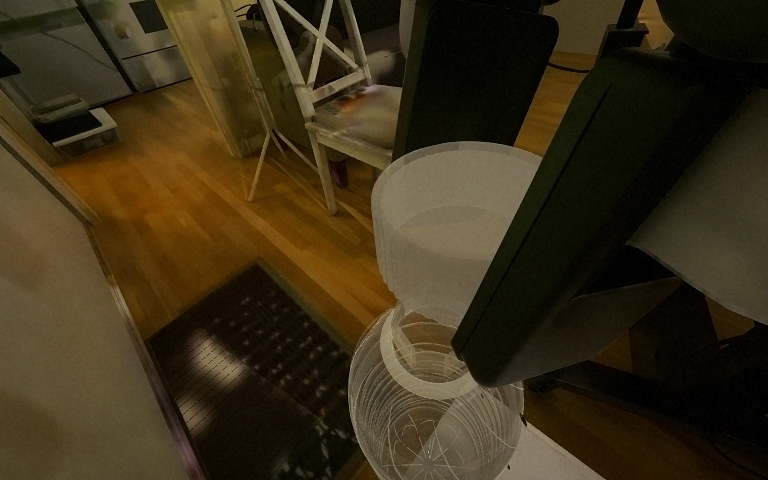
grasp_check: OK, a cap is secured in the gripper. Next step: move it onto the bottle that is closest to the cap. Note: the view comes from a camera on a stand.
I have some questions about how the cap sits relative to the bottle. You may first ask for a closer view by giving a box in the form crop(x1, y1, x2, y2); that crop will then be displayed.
crop(308, 0, 768, 460)
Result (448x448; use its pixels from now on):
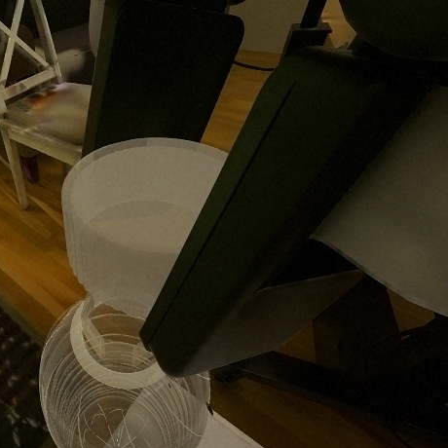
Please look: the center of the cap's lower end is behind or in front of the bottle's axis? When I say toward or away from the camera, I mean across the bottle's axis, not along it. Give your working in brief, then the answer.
Lower end at (150, 245), bottle at (124, 307)
Gap along the axis ≈ 32.5 mm
Pushed straight on, it lands at (138, 335)
Its miss has a component of 24.9 px toward the viewer
Scale that way ≈ 3.45 px/mm
Offset = 24.9 / 3.45 = 7.2 mm
Answer: In front
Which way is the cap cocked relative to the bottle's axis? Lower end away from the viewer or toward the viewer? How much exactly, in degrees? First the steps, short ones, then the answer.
If it were straight, the cap would be seen about 44° from end-on
It's seen about 44° from end-on
Its rear end leans 44 - 44 = 0°
Answer: 0°
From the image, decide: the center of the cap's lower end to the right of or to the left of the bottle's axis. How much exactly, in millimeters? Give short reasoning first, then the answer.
Lower end at (150, 245), bottle at (124, 307)
Gap along the axis ≈ 32.5 mm
Pushed straight on, it lands at (138, 335)
Its miss has a component of 16.7 px to the right
Scale that way ≈ 3.94 px/mm
Offset = 16.7 / 3.94 = 4.2 mm
Answer: 4.2 mm right
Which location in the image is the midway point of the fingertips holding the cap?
(153, 263)
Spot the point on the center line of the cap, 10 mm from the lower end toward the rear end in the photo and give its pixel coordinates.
(156, 200)
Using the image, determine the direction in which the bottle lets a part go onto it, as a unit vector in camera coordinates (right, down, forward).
[0.09, 0.72, 0.69]
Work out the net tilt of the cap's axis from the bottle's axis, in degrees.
0
